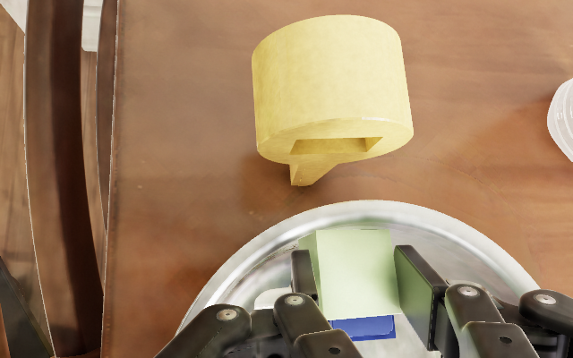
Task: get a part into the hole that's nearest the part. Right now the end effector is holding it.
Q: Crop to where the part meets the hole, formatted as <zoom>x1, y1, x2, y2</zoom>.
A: <zoom>200, 30, 520, 350</zoom>
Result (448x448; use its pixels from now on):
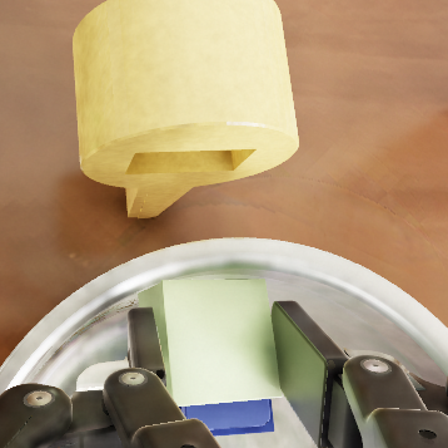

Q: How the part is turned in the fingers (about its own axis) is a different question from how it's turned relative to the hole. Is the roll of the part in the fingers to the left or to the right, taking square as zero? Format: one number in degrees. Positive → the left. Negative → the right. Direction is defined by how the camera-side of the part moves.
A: -16

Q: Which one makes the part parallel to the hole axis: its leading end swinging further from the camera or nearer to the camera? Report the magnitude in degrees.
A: nearer, 4°

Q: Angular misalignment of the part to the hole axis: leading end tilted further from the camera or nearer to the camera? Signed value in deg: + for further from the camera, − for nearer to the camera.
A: 4

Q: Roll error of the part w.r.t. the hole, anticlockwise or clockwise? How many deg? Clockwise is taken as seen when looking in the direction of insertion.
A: clockwise, 11°

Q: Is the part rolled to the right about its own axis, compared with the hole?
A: yes

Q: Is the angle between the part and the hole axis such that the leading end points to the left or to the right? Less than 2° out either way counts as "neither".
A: neither

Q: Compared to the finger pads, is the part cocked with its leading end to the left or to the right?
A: left

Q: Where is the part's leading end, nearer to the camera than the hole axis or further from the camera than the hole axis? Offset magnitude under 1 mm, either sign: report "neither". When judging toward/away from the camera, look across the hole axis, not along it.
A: further

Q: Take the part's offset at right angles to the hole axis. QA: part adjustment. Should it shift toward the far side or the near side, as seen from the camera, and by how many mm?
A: Near side, 13 mm

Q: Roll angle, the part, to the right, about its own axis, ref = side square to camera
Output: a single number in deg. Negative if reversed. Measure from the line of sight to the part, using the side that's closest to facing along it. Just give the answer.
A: 27
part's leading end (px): x=200, y=285
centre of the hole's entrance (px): x=188, y=162
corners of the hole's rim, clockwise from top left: x=135, y=152, x=257, y=148, x=233, y=170, x=124, y=174
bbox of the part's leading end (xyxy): [136, 278, 266, 292]
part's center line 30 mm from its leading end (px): x=212, y=395
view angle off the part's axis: 81°
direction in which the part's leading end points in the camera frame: [-0.07, -0.96, 0.29]
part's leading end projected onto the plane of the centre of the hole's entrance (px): x=188, y=174
